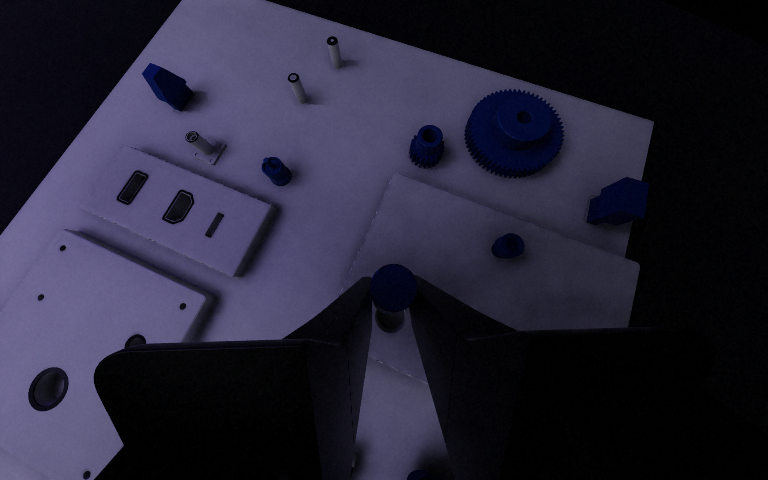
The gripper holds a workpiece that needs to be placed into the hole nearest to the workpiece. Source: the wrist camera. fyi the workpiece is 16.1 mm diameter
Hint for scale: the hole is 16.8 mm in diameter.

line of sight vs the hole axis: 5°
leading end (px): [388, 298]
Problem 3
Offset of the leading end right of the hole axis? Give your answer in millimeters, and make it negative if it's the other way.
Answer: -1
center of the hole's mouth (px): [390, 316]
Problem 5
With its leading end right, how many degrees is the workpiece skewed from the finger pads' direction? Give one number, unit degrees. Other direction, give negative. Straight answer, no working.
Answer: 0
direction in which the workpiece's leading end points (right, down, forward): [-0.02, 0.31, 0.95]
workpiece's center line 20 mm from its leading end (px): [389, 294]
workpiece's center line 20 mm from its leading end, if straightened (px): [387, 299]
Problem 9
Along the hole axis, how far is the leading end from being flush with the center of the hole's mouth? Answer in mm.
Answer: Unclear from nearly end-on: roughly 4 to 19 mm. A side view would settle it.
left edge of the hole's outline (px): [375, 316]
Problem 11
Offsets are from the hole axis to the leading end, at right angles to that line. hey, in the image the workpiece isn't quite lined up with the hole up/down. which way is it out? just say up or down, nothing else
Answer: up
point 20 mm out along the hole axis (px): [390, 320]
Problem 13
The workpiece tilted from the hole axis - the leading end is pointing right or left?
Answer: left
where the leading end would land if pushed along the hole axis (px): [388, 298]
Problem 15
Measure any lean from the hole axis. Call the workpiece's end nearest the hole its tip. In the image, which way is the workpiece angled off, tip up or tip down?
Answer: Tip down
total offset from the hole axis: 10 mm
